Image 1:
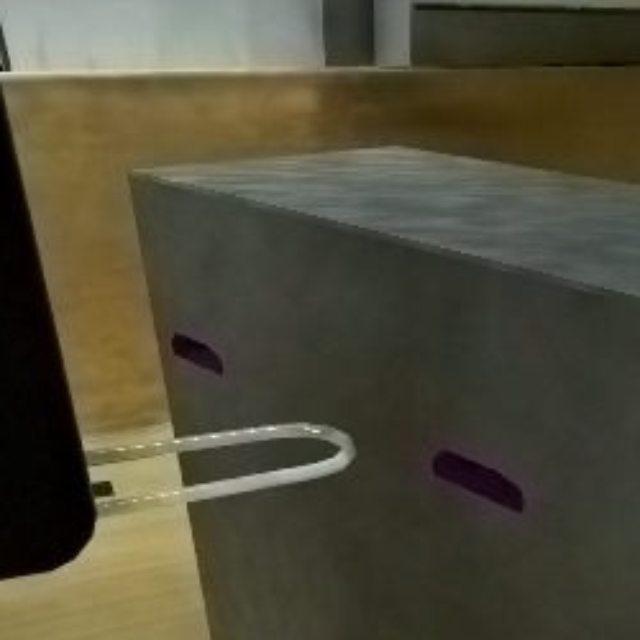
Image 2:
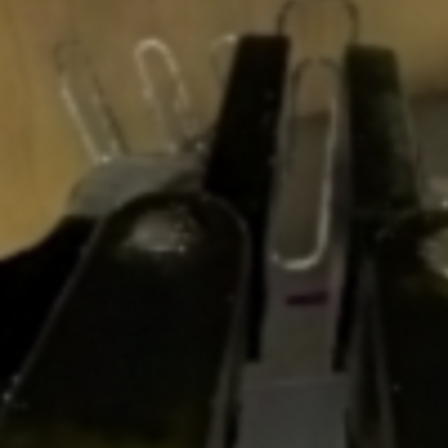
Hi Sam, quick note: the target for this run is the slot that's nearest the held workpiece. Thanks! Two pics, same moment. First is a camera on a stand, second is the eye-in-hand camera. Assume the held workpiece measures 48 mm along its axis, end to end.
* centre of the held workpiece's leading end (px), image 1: [352, 440]
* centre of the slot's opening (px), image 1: [476, 478]
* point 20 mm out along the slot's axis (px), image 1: [292, 547]
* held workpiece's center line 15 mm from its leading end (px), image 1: [149, 473]
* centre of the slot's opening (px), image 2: [316, 298]
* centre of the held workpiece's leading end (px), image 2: [291, 267]
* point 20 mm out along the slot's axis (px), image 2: [291, 211]
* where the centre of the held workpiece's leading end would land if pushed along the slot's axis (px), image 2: [310, 330]
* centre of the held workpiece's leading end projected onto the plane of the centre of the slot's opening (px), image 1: [487, 398]
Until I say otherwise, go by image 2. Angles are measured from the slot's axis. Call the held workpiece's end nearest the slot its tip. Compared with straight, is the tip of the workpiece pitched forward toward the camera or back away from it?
The tip is pitched back away from the camera.
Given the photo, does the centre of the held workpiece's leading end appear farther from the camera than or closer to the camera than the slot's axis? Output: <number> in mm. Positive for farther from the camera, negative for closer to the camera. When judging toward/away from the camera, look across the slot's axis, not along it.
-7
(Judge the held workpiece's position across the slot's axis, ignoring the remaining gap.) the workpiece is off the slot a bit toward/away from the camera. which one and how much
toward, 7 mm
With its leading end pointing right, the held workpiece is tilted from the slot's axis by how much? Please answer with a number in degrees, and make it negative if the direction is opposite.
-17
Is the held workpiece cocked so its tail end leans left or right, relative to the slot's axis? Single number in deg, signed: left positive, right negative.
-17
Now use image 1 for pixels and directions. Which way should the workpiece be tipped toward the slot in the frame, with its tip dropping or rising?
rising
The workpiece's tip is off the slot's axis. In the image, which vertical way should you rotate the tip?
Up
